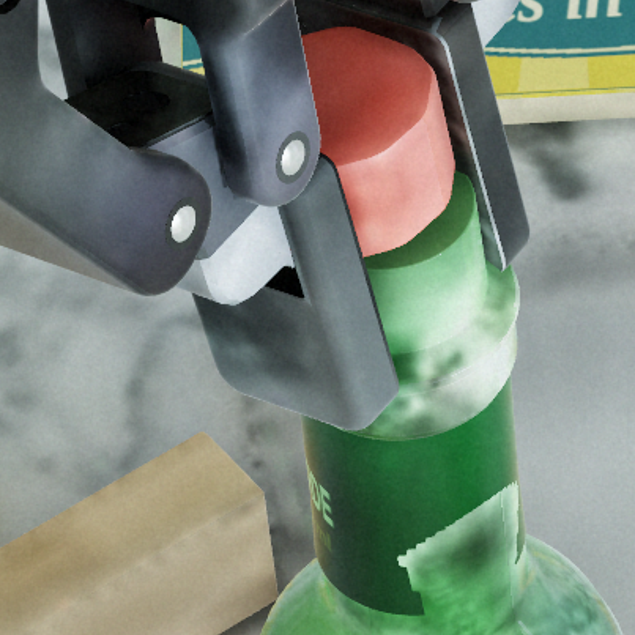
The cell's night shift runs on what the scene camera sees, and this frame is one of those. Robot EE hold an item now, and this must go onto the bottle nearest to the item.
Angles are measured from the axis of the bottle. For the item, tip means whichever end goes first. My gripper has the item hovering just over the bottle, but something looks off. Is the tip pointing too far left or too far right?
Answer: Too far right.
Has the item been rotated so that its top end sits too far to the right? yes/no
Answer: no
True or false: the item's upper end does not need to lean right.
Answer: false
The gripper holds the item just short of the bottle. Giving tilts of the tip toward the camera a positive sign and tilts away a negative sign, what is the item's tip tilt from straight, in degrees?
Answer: +3°
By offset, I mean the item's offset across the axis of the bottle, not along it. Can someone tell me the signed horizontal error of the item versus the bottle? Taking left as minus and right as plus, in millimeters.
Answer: -4 mm
